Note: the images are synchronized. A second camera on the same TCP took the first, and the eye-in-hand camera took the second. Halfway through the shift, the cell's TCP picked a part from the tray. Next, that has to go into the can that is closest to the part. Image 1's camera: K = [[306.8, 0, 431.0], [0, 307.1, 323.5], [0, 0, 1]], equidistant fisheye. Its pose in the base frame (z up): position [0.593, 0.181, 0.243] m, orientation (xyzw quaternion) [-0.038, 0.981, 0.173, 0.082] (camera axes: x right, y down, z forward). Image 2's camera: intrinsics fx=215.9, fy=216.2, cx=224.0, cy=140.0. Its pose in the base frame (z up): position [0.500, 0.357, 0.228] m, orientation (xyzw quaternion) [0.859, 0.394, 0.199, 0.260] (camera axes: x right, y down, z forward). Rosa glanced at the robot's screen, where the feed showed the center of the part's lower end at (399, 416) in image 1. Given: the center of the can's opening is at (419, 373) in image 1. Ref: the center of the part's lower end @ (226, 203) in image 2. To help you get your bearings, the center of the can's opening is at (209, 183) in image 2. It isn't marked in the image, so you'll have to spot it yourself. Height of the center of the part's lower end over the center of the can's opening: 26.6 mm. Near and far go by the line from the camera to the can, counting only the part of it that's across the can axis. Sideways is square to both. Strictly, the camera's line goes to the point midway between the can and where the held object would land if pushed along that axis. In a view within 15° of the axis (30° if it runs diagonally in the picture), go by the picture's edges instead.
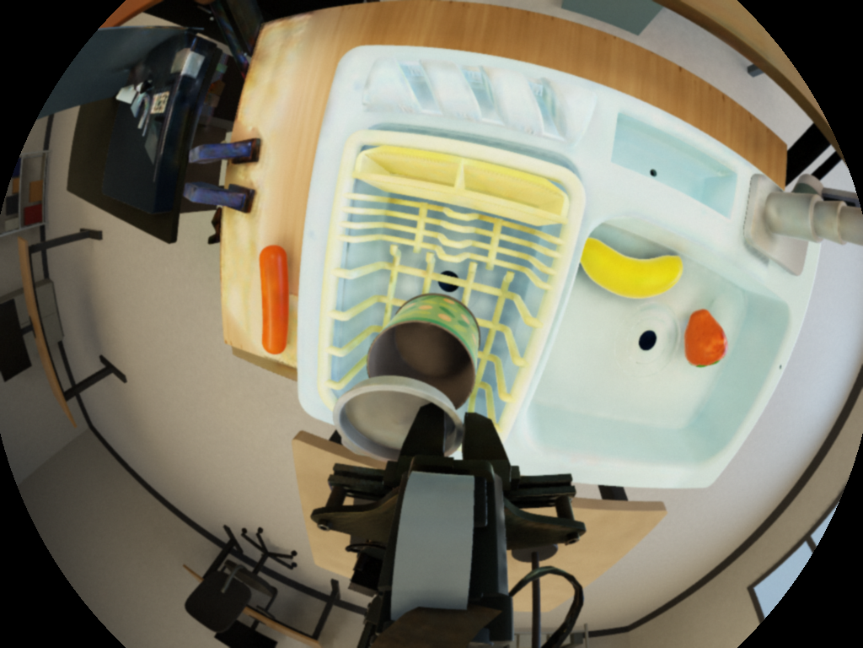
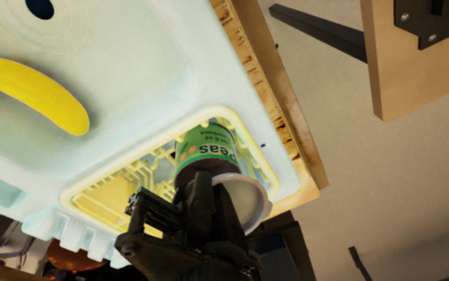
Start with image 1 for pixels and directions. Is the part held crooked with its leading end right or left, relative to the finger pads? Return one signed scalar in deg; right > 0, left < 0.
-0.8

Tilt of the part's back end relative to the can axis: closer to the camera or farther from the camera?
farther

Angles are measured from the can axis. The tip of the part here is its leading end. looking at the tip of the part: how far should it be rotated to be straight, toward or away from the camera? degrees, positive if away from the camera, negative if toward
+10.8°

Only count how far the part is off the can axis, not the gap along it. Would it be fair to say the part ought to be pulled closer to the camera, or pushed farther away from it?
pulled

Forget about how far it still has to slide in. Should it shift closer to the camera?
Yes

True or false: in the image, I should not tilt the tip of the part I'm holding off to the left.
True

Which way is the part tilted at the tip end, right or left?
Left
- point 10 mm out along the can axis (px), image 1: (415, 381)
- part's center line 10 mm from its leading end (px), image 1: (396, 431)
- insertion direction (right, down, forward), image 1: [0.17, -0.33, 0.93]
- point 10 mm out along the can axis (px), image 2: (209, 192)
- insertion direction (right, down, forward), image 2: [-0.14, -0.60, 0.79]
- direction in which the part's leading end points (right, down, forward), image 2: [-0.25, -0.40, 0.88]
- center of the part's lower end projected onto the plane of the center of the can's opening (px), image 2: (221, 179)
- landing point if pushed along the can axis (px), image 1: (411, 389)

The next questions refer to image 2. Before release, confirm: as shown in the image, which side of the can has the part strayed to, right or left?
Right

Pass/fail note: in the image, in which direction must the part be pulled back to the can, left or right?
Left
